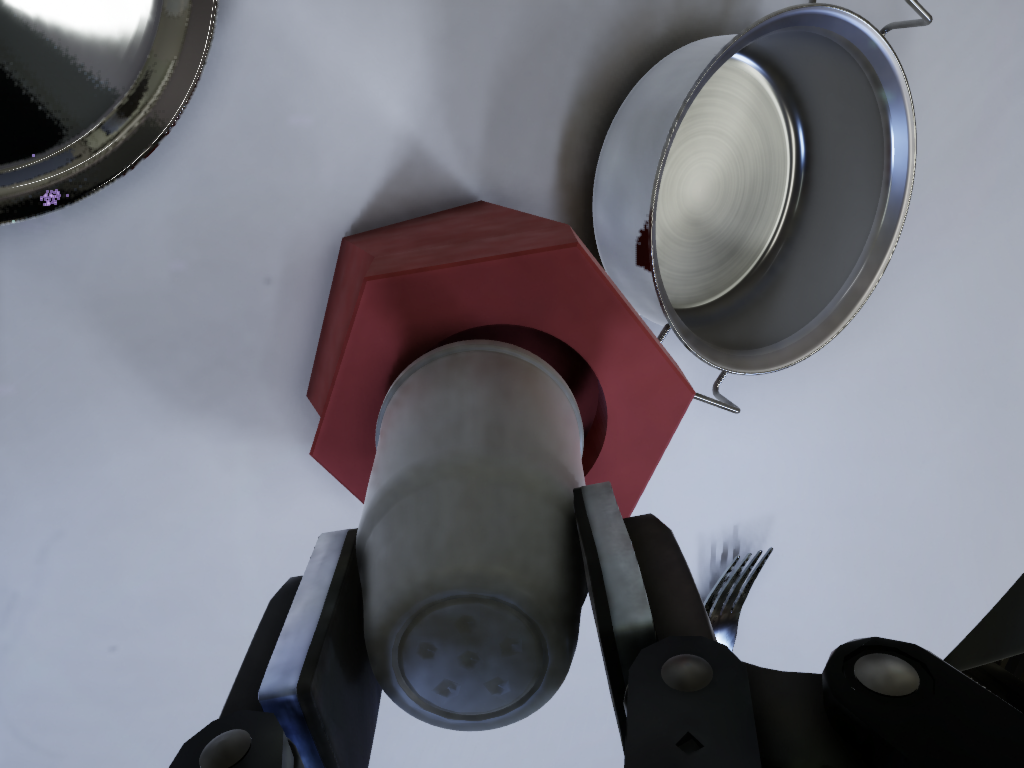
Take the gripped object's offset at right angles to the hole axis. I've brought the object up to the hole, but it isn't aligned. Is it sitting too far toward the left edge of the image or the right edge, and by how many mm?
The left edge, 4.7 mm
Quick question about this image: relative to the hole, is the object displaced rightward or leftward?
It's displaced leftward.
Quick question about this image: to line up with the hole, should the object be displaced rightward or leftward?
It should be displaced rightward.
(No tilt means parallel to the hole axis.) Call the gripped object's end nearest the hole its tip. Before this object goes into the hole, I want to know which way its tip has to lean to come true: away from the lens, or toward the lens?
Toward the lens
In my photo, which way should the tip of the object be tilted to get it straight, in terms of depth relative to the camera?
Toward the camera
